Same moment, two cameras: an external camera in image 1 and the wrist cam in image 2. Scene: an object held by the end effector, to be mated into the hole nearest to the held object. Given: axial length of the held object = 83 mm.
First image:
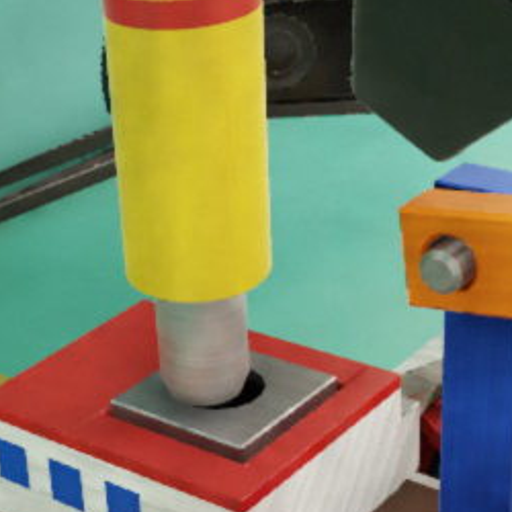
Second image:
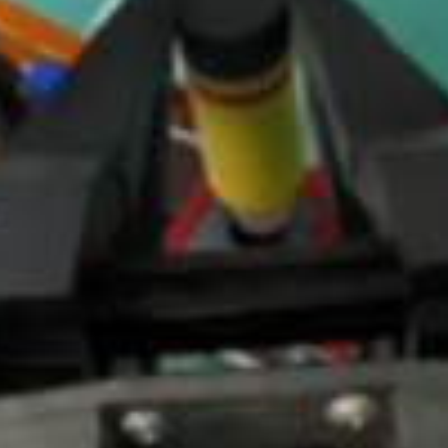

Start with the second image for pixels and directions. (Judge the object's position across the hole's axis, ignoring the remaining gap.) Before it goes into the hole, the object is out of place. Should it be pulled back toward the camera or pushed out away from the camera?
Pulled back
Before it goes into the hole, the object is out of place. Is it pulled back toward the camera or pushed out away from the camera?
Pushed out
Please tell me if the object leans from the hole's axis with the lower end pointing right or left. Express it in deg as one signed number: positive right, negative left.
0.1
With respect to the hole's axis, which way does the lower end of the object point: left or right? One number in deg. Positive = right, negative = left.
0.1
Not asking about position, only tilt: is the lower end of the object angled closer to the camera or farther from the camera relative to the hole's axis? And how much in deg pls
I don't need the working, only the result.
Closer, 2.6 deg
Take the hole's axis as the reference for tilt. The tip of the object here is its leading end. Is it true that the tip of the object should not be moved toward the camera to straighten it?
Yes
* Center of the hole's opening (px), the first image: (218, 386)
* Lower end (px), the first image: (205, 386)
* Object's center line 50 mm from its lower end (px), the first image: (187, 87)
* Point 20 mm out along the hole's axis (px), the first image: (212, 273)
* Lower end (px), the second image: (262, 214)
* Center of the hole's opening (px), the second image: (256, 226)
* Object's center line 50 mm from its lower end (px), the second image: (244, 97)
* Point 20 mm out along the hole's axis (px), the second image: (250, 188)
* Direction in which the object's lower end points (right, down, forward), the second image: [0.05, 0.67, 0.74]
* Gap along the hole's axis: 1 mm
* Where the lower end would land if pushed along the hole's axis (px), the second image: (263, 216)
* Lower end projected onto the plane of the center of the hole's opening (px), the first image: (206, 393)
